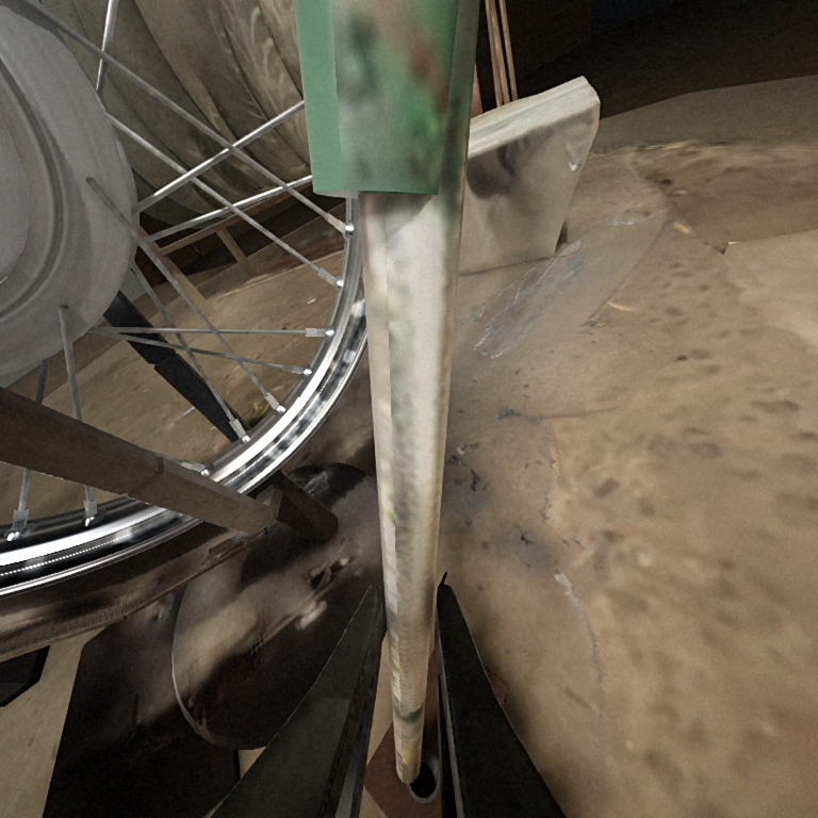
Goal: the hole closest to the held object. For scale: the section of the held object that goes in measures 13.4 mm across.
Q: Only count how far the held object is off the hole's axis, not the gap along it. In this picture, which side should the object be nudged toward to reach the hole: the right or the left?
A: It should be nudged toward the right.
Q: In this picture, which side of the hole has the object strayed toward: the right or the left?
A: It has strayed toward the left.
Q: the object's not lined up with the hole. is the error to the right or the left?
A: to the left
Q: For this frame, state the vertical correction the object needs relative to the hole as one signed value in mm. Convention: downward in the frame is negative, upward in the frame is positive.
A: -3.2 mm
